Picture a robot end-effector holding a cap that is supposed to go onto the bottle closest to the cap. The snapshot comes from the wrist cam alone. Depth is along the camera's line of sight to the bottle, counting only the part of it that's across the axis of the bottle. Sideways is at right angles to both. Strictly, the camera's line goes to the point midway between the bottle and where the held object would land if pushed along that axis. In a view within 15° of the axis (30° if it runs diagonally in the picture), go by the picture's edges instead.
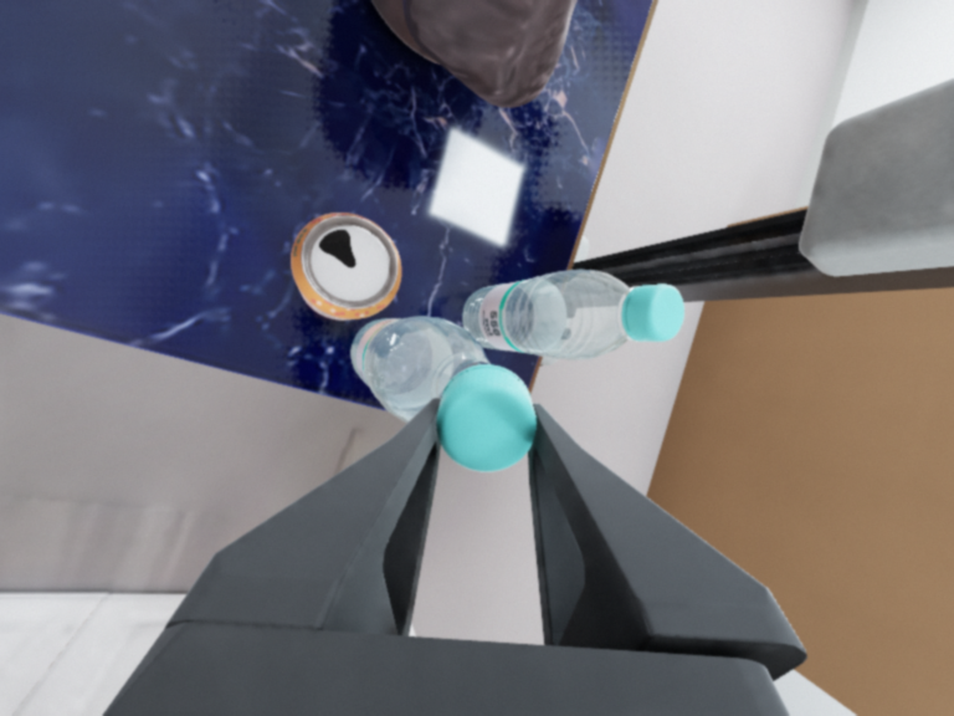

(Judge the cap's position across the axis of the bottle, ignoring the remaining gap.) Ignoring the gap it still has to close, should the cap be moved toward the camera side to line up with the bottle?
No

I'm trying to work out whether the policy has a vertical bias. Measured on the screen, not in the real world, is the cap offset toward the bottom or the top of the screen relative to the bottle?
Bottom

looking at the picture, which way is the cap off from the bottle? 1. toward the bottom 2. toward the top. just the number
1

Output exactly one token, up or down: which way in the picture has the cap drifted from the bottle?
down

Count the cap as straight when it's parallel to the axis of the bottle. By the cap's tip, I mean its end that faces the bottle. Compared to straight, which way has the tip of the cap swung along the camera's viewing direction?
Away from the camera

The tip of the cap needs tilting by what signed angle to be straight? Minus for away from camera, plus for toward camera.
+19°

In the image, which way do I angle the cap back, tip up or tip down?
Tip down
